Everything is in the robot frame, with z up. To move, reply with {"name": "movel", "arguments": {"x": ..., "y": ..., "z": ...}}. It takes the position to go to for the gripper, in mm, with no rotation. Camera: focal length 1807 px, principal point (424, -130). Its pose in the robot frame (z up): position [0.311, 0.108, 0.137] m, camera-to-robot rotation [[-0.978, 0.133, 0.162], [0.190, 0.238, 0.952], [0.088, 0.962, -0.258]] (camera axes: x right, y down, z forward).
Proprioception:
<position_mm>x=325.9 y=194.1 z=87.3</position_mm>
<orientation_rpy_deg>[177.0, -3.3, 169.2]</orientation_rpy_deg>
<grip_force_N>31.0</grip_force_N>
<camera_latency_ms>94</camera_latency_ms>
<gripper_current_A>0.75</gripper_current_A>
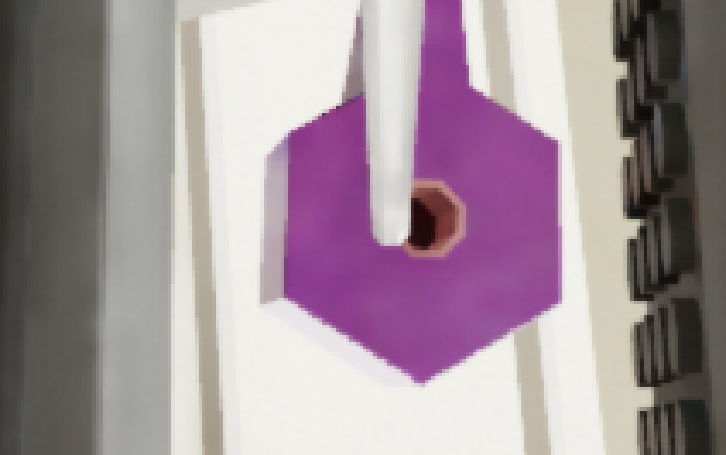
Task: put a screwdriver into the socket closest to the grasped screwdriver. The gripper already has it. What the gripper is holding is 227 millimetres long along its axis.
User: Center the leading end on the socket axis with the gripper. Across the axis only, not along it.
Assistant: {"name": "movel", "arguments": {"x": 318.9, "y": 197.0, "z": 85.0}}
